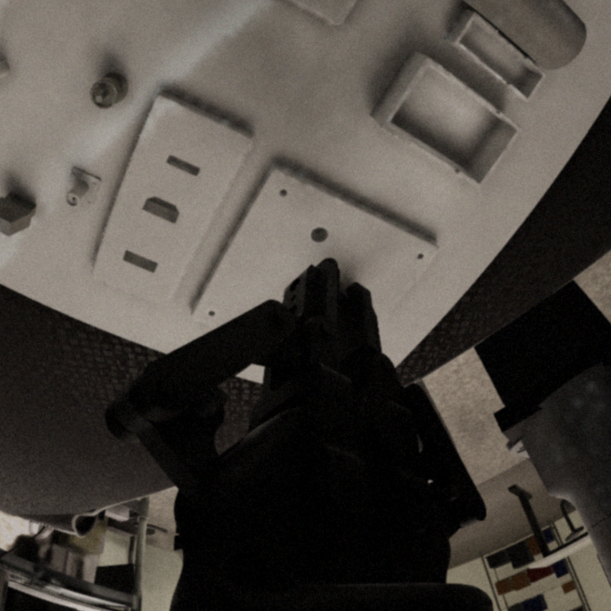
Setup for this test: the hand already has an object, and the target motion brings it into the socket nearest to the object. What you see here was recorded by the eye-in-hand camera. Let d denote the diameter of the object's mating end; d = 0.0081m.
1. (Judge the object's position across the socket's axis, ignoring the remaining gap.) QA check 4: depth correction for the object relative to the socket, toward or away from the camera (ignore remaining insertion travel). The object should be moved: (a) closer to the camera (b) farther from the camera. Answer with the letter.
b
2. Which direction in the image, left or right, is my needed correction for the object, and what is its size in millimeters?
Left, 0.9 mm
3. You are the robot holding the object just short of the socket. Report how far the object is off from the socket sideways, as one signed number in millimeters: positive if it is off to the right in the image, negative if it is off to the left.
+0.9 mm
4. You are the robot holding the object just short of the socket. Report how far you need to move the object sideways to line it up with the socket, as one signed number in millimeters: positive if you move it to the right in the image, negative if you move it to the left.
-0.9 mm
